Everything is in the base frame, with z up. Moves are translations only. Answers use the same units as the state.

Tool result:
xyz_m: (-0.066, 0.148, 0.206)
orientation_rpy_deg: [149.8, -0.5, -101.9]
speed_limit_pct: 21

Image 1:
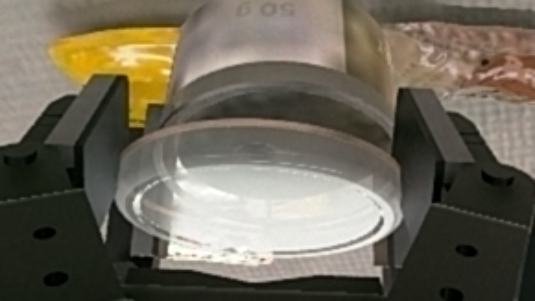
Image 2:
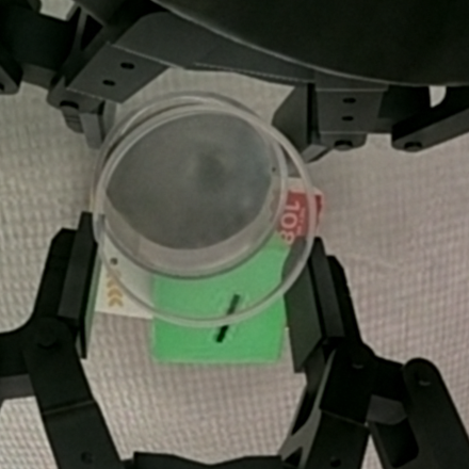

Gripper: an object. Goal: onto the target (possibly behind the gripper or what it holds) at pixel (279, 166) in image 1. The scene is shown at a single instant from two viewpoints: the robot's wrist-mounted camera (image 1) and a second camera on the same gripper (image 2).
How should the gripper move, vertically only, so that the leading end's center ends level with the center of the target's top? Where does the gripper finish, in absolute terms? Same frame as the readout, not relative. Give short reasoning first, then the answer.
Now at (-0.066, 0.148, 0.206)
Move by (0.000, 0.000, -0.007)
x: -0.066 + 0.000 = -0.066
y: 0.148 + 0.000 = 0.148
z: 0.206 - 0.007 = 0.199
=> (-0.066, 0.148, 0.199)
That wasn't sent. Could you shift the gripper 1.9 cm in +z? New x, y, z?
(-0.066, 0.148, 0.225)
